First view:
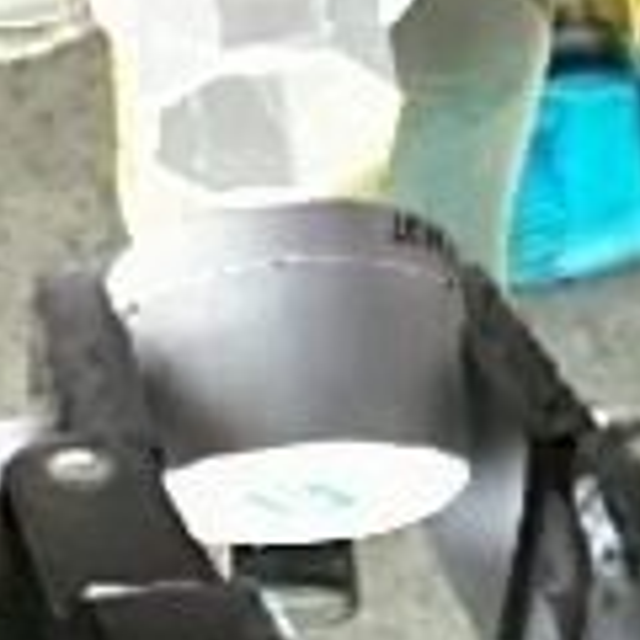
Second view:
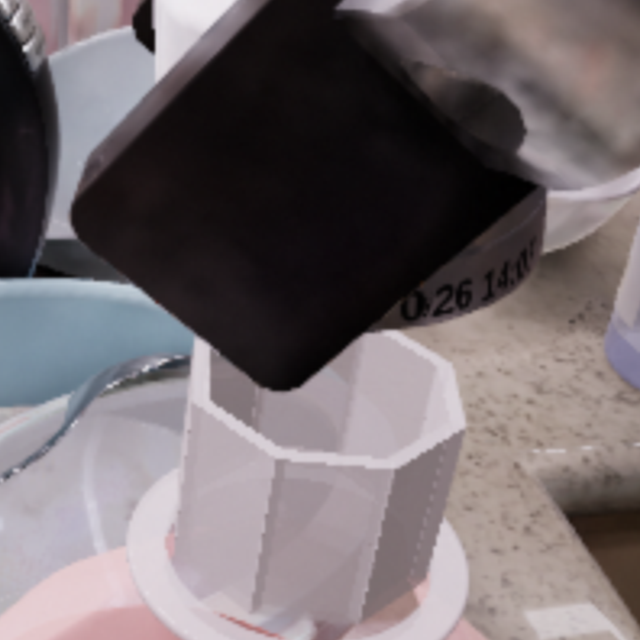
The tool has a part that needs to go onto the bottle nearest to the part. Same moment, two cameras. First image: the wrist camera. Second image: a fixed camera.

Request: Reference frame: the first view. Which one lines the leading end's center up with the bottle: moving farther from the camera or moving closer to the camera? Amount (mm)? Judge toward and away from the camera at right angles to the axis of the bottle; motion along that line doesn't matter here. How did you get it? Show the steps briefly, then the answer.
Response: The first view: leading end at (279, 269), bottle at (263, 132)
The second view: leading end at (351, 232), bottle at (327, 381)
Let g be the gap along the axis, d the offset away from the first view's camera, and s the offset to the right in the first view
s ≈ 0.1 mm
In the first view it looks 12.5 mm out along the axis: 0.82 g + 0.57 d = 12.5
In the second view it looks -0.4 mm across the axis (right is positive): -0.95 d + 0.32 s = -0.4
Solving: g = 14.9 mm, d = 0.5 mm
=> 0.5 mm closer

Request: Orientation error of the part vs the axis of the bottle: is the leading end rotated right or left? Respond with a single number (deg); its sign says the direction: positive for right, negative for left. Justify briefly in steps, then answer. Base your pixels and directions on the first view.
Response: Leading end at (279, 269)
20 mm back along its center line: (299, 478)
If it were straight, that would be at (302, 467)
The difference has a component of 4.1 px left
At about 11.6 px/mm, that's 4.1 / 11.6 = 0.4 mm
Its tail end leans asin(0.4 / 20) = 1° that way, so its leading end points right
=> 1

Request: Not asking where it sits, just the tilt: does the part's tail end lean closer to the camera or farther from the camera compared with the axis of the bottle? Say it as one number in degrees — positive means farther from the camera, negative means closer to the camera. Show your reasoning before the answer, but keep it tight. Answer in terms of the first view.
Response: If it were straight, the part would be seen about 60° from end-on
It's seen about 68° from end-on
Its tail end leans 68 - 60 = 8° farther from the camera, so its leading end points closer to the camera
=> 8
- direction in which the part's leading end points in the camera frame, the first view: [-0.04, -0.96, 0.29]
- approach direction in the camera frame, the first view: [-0.02, -0.90, 0.43]
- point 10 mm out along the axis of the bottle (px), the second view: (346, 284)
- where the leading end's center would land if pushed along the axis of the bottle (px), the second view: (323, 381)
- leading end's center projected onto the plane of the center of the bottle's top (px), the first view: (264, 135)

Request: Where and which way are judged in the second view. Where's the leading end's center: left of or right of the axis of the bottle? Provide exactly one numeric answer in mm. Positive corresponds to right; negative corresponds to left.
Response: -0.4

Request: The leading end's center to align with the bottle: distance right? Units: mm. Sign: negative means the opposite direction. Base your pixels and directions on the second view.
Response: 0.4
